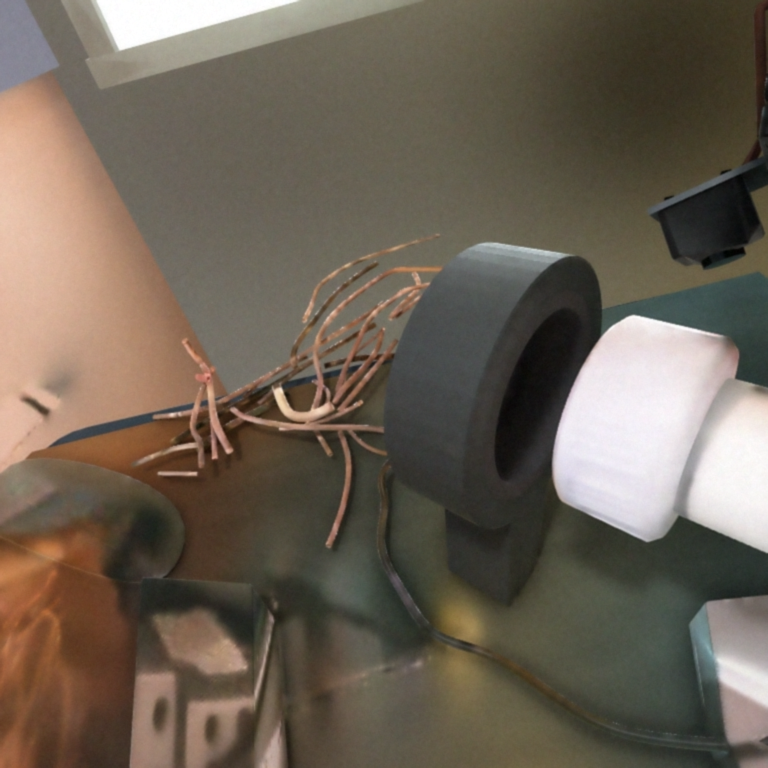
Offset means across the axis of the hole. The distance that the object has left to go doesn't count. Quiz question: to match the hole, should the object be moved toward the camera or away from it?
Away from it
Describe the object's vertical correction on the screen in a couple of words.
Move it down
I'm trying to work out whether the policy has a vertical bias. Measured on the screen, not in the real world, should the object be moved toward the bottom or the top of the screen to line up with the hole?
Bottom
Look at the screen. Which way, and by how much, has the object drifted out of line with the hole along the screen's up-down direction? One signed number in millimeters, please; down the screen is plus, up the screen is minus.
-2.5 mm
